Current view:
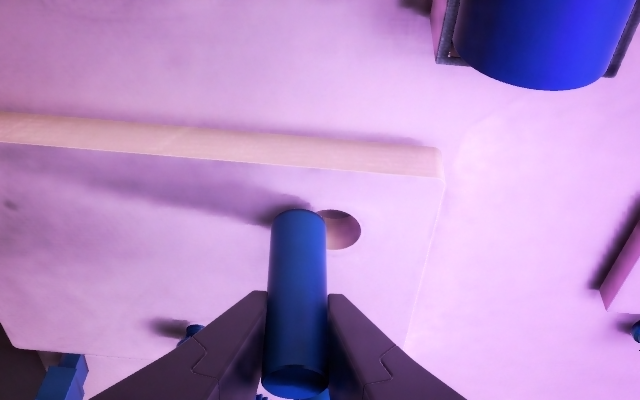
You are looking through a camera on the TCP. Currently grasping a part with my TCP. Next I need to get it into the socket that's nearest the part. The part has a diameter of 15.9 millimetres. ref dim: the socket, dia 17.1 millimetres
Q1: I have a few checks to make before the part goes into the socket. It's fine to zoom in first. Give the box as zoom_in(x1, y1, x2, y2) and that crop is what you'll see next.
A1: zoom_in(180, 120, 460, 400)
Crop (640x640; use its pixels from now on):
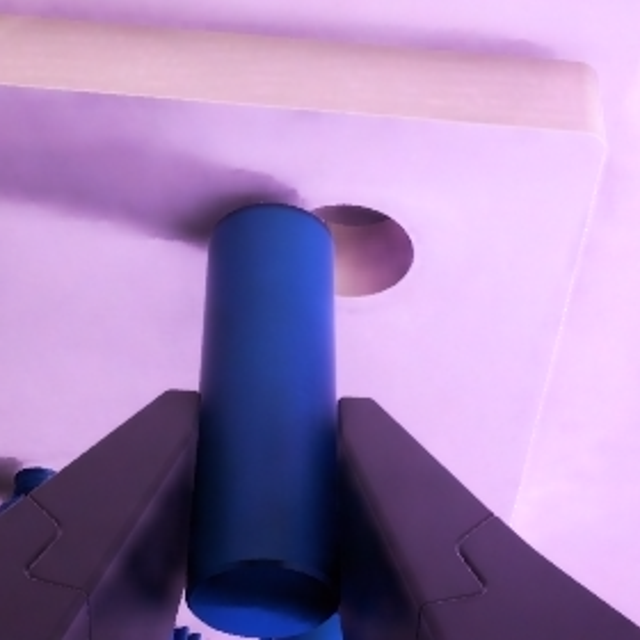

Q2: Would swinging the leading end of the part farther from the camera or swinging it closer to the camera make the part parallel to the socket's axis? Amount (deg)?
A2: farther, 1.4°

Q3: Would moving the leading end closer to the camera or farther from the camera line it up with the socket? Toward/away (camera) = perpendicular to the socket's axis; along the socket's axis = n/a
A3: farther

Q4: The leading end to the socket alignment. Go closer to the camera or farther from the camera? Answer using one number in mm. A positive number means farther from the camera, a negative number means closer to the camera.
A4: 4.0

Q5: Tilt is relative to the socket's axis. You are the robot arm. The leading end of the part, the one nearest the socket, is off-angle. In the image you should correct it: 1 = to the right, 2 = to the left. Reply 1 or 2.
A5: 1

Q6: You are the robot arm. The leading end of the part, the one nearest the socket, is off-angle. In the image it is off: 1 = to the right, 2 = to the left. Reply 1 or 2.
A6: 2
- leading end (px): [271, 243]
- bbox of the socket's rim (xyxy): [281, 205, 412, 297]
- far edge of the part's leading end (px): [267, 284]
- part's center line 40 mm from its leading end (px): [264, 521]
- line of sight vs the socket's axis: 46.1°
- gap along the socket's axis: 3.6 mm
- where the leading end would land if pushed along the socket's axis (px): [273, 223]
